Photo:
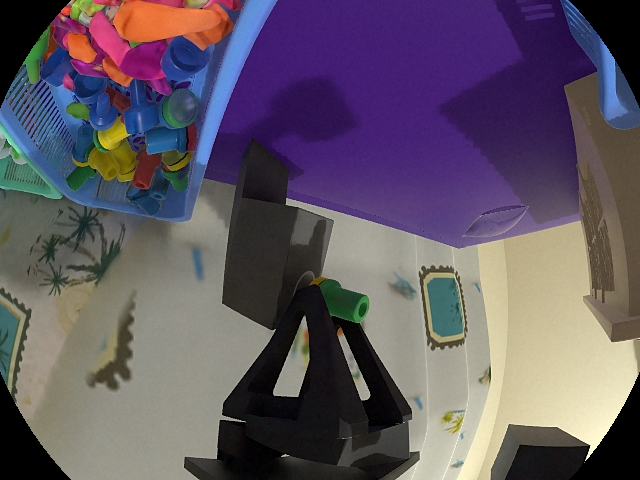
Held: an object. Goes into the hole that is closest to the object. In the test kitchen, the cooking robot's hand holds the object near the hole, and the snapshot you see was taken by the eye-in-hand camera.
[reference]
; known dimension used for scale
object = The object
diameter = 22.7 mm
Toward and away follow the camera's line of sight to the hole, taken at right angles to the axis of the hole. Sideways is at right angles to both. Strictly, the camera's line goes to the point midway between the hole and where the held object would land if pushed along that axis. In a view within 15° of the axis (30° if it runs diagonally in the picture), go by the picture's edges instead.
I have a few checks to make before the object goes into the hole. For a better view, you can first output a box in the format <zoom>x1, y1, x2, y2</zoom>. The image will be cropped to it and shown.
<zoom>260, 220, 400, 360</zoom>
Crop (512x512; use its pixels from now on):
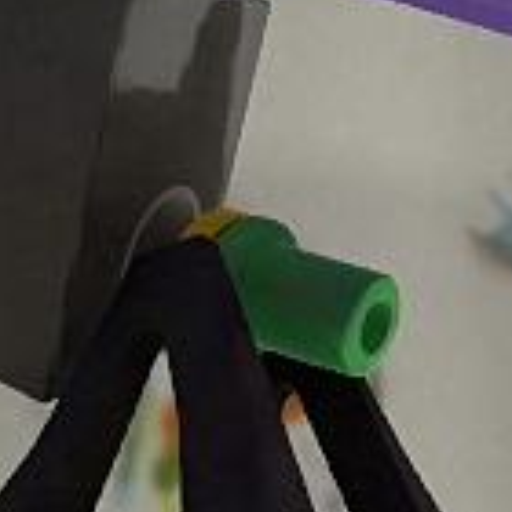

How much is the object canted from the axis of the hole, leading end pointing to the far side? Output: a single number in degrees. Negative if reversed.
16.2

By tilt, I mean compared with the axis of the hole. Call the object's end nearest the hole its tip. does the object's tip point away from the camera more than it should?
yes

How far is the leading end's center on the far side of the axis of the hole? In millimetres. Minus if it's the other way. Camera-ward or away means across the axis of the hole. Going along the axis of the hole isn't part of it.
-6

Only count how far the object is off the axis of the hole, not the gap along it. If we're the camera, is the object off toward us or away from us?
toward us

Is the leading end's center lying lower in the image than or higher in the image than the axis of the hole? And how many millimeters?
0 mm
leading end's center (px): (209, 275)
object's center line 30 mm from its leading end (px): (368, 324)
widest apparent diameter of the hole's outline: 134 px
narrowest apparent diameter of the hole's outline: 57 px
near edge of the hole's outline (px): (133, 248)
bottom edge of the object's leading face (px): (187, 340)
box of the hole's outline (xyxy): [124, 194, 196, 321]
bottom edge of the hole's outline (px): (139, 322)
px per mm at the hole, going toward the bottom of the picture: 5.7
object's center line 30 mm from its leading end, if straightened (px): (384, 334)
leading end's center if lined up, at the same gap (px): (222, 280)
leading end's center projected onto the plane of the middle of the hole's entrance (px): (148, 253)
